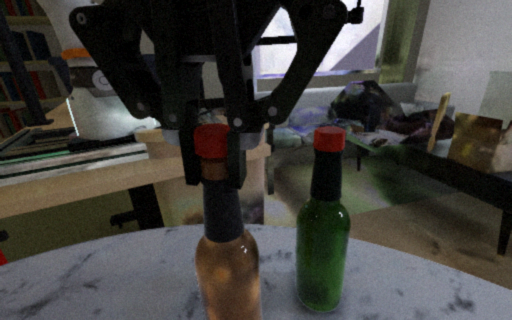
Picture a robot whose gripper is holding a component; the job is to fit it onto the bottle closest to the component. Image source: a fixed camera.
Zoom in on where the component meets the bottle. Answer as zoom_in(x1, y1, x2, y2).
zoom_in(170, 110, 270, 210)
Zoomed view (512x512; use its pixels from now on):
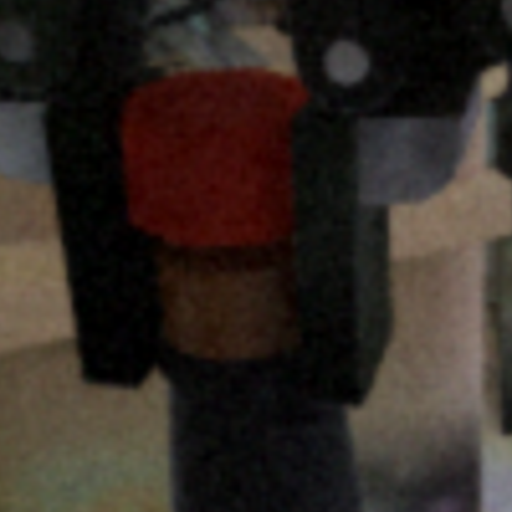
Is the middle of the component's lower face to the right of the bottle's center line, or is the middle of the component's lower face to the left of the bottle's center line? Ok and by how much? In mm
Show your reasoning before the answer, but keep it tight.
Leading end at (230, 203), bottle at (238, 241)
Gap along the axis ≈ 4.4 mm
Pushed straight on, it lands at (234, 237)
Its miss has a component of 3.7 px to the left
Scale that way ≈ 8.17 px/mm
Offset = 3.7 / 8.17 = 0.5 mm
So: 0.5 mm left
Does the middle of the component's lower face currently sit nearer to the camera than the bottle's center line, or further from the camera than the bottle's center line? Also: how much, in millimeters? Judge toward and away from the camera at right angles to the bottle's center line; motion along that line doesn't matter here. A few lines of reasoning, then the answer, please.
Leading end at (230, 203), bottle at (238, 241)
Gap along the axis ≈ 4.4 mm
Pushed straight on, it lands at (234, 237)
Its miss has a component of 4.9 px further from the camera
Scale that way ≈ 2.85 px/mm
Offset = 4.9 / 2.85 = 1.7 mm
So: 1.7 mm further
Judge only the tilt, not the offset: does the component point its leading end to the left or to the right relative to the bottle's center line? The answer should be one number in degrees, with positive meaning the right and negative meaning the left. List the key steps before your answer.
Leading end at (230, 203)
10 mm back along its center line: (222, 128)
If it were straight, that would be at (220, 125)
The difference has a component of 1.8 px to the right
At about 8.48 px/mm, that's 1.8 / 8.48 = 0.2 mm
Its top leans asin(0.2 / 10) = 1° that way, so its leading end points to the left
So: -1
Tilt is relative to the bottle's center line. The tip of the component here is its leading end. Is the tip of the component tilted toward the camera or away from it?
away
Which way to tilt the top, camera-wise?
Away from the camera.
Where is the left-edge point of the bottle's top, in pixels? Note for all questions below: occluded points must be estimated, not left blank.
(154, 251)
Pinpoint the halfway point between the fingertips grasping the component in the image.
(243, 359)
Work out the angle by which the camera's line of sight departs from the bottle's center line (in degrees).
69
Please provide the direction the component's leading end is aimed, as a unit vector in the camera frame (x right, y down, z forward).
[0.00, 0.88, 0.47]
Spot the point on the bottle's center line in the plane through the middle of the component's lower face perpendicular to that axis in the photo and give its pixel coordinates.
(234, 208)
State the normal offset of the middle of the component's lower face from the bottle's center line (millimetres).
1.8
